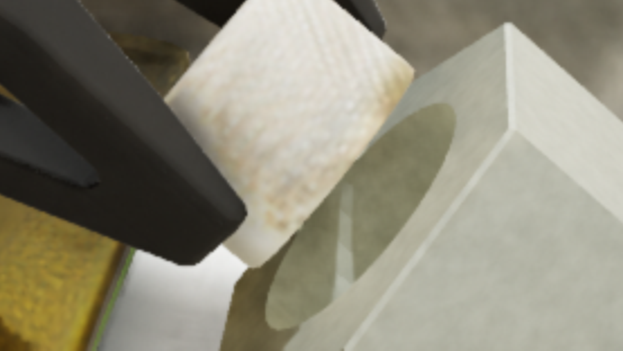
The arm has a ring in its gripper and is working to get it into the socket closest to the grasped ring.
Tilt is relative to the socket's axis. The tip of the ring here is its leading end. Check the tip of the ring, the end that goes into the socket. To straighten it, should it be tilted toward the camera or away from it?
Away from it
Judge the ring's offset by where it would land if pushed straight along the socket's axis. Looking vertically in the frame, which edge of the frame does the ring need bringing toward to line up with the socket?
The bottom edge
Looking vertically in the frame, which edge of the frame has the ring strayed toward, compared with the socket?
The top edge
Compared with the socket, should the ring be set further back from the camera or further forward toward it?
Further forward
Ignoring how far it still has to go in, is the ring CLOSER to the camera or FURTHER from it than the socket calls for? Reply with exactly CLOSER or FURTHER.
FURTHER
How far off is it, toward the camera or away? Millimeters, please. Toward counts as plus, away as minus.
-1.8 mm
